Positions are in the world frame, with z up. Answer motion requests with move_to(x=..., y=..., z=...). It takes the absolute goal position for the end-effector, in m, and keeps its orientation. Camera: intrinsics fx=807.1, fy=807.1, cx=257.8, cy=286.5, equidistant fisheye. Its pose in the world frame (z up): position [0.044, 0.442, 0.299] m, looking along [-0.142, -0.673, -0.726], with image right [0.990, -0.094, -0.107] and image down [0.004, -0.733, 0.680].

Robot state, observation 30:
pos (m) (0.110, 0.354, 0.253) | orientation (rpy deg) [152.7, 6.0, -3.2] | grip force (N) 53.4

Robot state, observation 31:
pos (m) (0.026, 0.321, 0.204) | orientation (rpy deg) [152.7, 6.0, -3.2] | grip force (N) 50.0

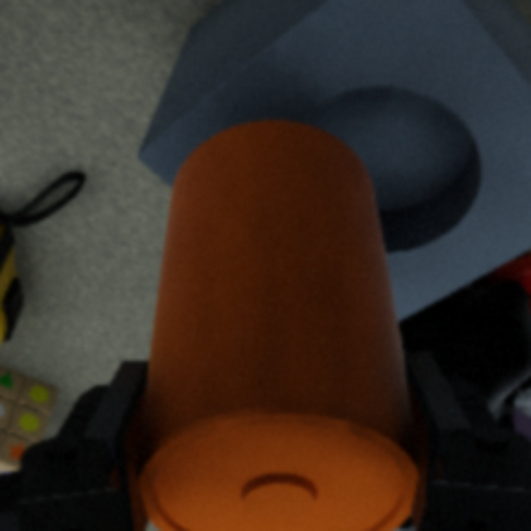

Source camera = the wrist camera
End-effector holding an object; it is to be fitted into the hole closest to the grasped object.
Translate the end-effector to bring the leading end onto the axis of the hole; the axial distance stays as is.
move_to(x=0.052, y=0.315, z=0.204)
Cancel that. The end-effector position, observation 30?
(0.110, 0.354, 0.253)
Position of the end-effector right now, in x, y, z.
(0.026, 0.321, 0.204)
